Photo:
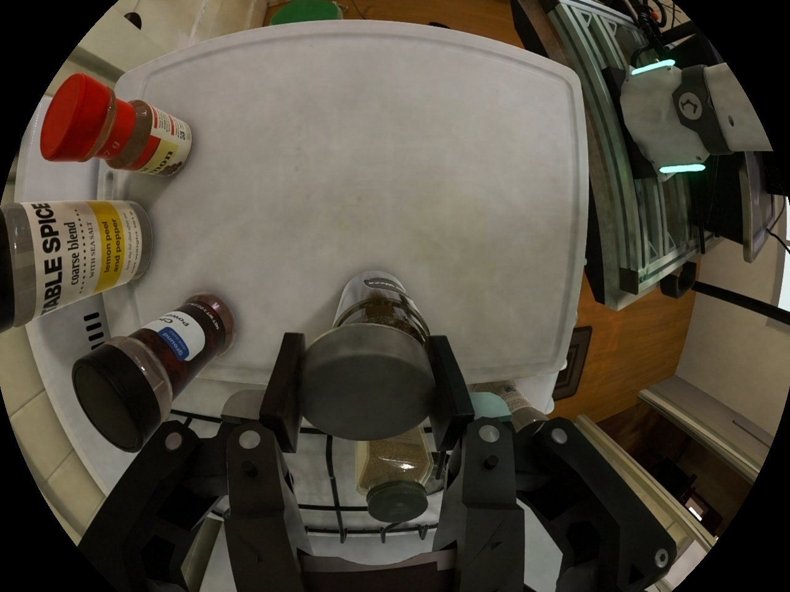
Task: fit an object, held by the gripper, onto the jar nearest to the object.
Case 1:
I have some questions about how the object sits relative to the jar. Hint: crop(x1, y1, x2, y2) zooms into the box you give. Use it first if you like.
crop(260, 280, 490, 510)
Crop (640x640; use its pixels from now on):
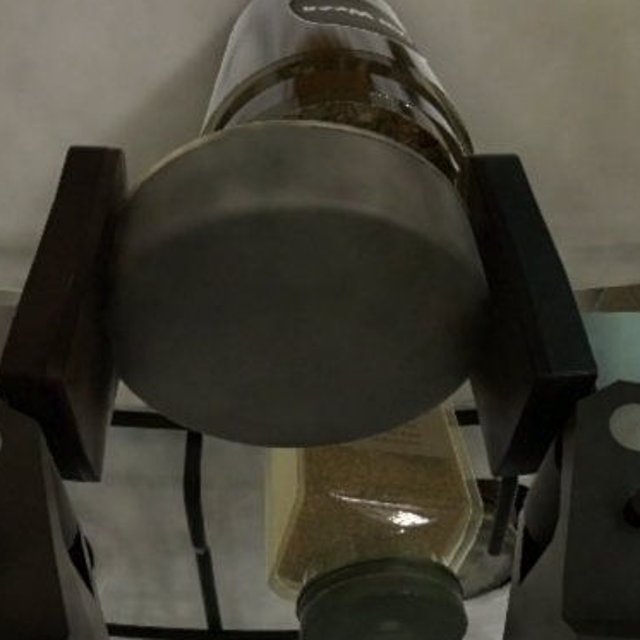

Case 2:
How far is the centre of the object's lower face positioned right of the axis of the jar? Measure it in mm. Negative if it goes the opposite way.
-6.6

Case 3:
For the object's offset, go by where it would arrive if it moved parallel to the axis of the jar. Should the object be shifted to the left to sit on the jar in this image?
No

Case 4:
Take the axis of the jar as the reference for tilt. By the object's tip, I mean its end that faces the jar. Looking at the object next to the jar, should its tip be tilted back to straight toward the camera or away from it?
Its tip should be tilted back away from the camera.

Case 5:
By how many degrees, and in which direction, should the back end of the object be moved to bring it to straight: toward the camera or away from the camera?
16°, toward the camera

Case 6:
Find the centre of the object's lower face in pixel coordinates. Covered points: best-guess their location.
(293, 266)

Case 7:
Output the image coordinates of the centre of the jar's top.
(341, 227)

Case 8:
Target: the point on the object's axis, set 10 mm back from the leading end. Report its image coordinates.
(296, 327)

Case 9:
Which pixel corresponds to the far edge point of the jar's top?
(350, 343)

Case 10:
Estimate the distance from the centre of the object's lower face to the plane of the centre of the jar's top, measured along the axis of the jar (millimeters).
10.1

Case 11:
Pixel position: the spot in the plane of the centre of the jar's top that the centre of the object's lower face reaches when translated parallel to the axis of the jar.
(292, 229)

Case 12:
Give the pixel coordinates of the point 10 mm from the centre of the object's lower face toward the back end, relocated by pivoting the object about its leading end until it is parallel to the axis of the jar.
(295, 310)
